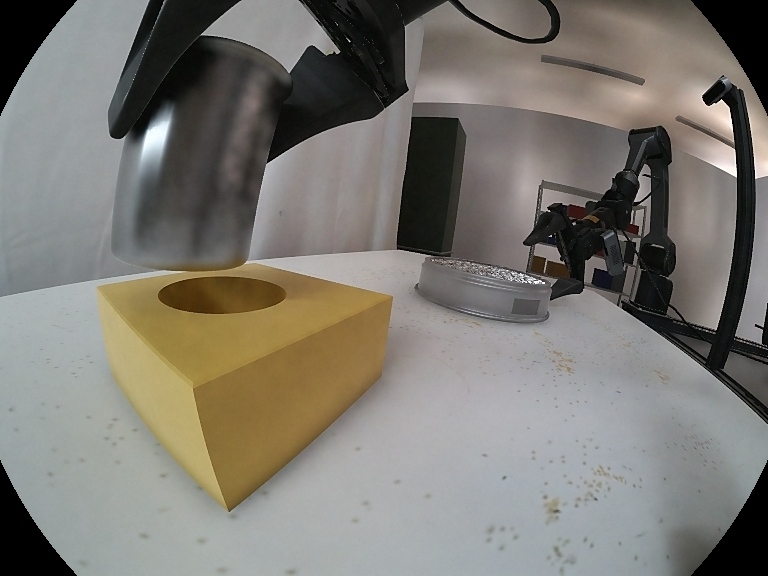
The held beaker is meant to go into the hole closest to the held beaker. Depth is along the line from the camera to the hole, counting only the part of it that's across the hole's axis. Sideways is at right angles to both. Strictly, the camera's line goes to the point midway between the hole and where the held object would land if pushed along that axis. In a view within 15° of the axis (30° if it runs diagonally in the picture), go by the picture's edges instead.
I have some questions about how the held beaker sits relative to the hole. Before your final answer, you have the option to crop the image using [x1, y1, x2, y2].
[0, 0, 450, 450]
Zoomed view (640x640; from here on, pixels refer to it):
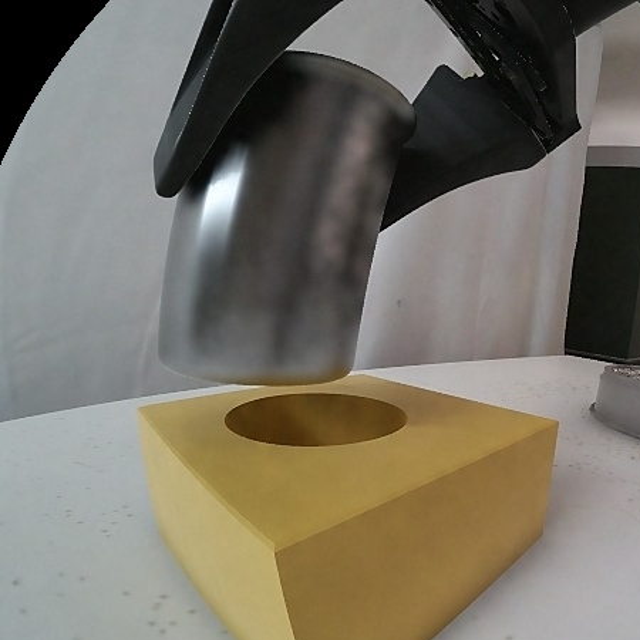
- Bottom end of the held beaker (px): (255,366)
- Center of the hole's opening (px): (316,414)
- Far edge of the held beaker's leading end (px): (261,353)
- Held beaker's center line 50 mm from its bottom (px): (282,199)
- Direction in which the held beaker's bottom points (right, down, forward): [-0.19, 0.97, 0.18]
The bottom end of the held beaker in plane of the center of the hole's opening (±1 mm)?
No
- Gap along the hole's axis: 17.5 mm
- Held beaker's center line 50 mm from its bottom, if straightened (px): (271,197)
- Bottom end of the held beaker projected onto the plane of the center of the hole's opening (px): (256,423)
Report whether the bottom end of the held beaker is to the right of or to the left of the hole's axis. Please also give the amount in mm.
Left, 20.3 mm
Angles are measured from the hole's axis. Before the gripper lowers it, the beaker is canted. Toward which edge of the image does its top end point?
Right
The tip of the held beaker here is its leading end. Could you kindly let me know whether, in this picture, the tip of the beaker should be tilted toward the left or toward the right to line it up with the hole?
The tip should be tilted toward the right.
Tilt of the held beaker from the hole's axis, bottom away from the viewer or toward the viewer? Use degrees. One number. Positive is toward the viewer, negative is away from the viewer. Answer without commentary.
0
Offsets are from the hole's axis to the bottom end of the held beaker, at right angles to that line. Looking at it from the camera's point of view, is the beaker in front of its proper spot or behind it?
front
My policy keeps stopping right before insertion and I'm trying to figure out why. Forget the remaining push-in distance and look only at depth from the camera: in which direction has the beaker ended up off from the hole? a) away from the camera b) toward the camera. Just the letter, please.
b
